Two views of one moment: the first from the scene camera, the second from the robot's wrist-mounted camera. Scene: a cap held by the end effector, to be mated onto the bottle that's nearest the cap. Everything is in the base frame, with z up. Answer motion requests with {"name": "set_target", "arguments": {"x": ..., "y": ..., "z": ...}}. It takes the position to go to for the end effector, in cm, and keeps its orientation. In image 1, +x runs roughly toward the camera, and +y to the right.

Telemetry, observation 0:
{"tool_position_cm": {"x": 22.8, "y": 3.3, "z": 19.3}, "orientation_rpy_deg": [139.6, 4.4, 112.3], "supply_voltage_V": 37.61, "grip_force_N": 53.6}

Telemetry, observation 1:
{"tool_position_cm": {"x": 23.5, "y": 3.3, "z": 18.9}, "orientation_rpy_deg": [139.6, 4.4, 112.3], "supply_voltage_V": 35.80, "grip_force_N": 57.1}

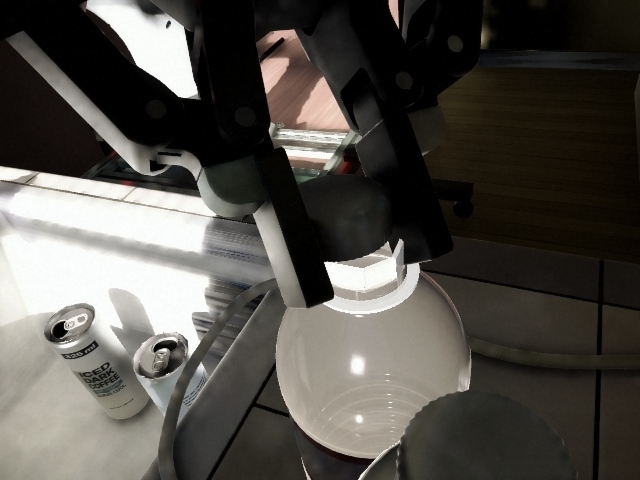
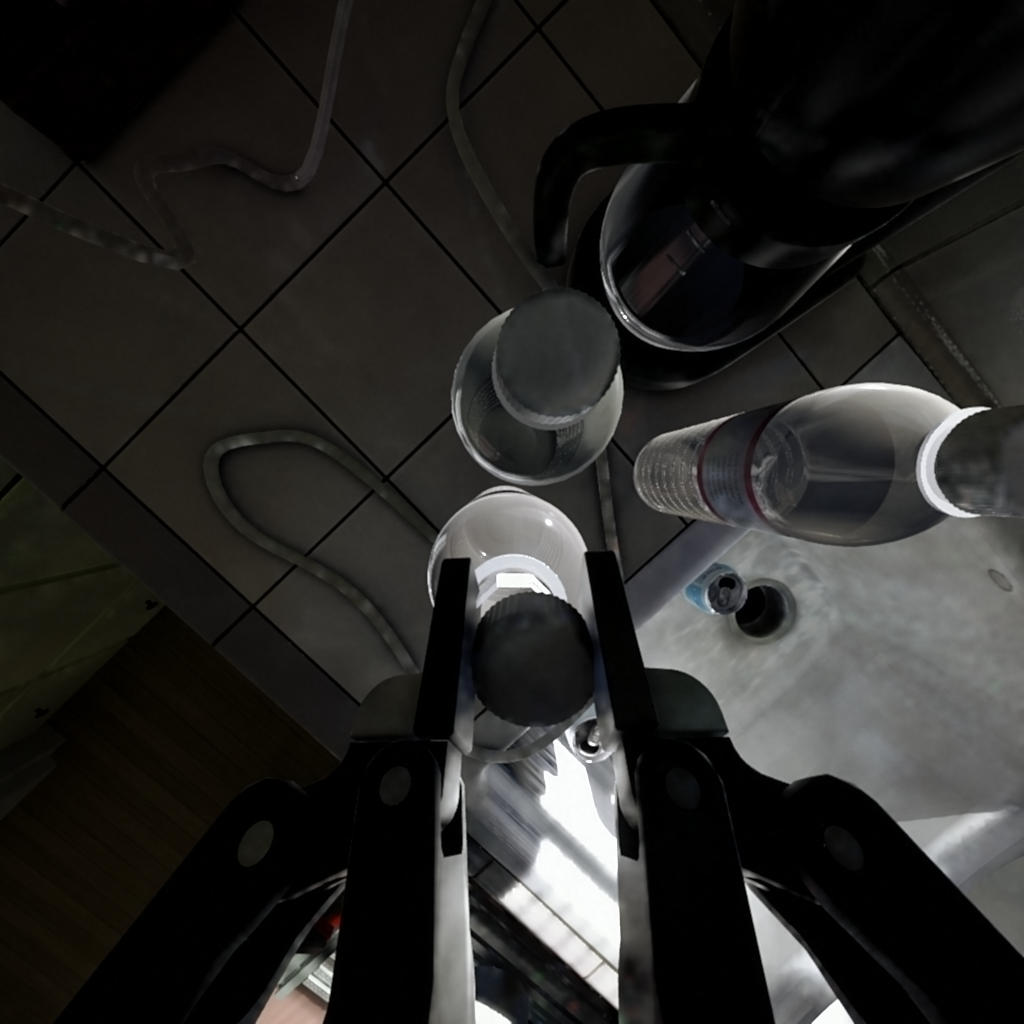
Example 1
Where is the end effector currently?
{"x": 23.5, "y": 3.3, "z": 18.9}
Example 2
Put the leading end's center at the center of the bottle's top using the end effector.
{"name": "set_target", "arguments": {"x": 23.8, "y": 3.9, "z": 18.7}}
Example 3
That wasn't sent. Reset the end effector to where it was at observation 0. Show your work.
Now at {"x": 23.5, "y": 3.3, "z": 18.9}
Move by {"x": -0.7, "y": 0.0, "z": 0.4}
x: 23.5 - 0.7 = 22.8
y: 3.3 + 0.0 = 3.3
z: 18.9 + 0.4 = 19.3
=> {"name": "set_target", "arguments": {"x": 22.8, "y": 3.3, "z": 19.3}}
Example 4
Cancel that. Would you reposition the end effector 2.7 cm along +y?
{"name": "set_target", "arguments": {"x": 23.5, "y": 6.0, "z": 18.9}}
